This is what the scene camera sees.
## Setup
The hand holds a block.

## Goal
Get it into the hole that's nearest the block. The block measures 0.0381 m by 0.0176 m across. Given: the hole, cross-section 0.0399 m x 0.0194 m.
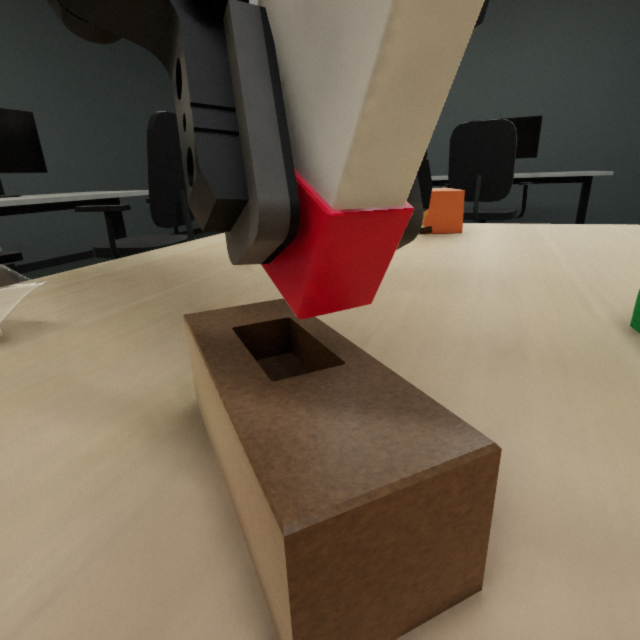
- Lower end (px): x=292, y=253
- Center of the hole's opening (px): x=282, y=343
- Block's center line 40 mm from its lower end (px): x=346, y=36
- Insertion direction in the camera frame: [0.04, 0.94, 0.34]
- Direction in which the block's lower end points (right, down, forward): [-0.25, 0.71, 0.66]
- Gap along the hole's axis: 28.3 mm
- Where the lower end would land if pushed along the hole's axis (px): x=299, y=370
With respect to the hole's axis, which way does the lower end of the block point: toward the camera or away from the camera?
Away
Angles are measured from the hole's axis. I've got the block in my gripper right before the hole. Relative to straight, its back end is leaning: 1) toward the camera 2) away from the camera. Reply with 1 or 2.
1
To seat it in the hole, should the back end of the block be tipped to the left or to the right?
left
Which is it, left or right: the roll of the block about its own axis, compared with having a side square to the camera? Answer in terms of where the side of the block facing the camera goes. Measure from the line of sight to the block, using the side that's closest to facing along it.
Right
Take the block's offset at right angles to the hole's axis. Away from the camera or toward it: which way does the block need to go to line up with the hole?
away
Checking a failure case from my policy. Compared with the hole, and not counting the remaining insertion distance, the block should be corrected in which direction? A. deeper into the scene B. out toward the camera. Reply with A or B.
A
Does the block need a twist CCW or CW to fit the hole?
It needs an 8° twist CW.
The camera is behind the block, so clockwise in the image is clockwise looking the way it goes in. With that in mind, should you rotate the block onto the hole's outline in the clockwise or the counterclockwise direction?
Rotate it in the clockwise direction.
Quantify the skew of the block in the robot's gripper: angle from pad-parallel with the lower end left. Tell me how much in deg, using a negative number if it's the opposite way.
0
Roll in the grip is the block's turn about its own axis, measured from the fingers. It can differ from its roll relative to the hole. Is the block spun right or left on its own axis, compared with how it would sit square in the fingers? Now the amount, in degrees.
Right, 9°
